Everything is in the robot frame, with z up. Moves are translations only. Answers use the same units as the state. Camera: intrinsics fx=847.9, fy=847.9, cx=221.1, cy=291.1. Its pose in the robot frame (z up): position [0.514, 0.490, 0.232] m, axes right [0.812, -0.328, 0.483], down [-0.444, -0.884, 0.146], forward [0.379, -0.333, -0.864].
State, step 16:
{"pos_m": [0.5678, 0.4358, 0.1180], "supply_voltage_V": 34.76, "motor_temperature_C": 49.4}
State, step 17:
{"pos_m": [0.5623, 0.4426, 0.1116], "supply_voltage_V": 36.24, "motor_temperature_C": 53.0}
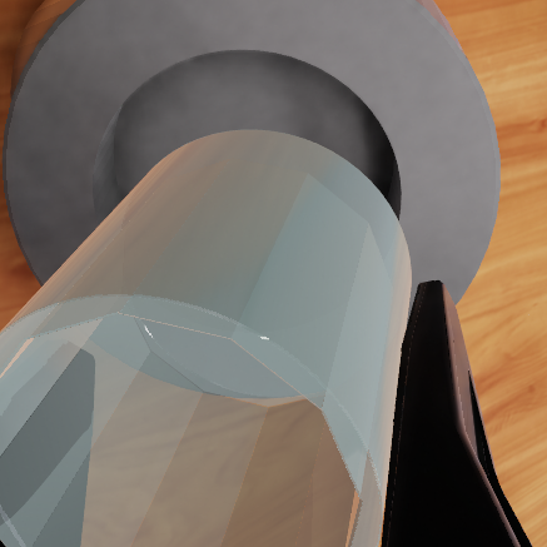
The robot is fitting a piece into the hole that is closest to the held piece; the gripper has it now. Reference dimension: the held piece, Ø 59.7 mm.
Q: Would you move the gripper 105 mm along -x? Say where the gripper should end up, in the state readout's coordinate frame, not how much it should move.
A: [0.4573, 0.4426, 0.1116]
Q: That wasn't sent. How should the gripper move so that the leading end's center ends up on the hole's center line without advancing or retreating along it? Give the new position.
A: [0.5608, 0.4525, 0.1122]
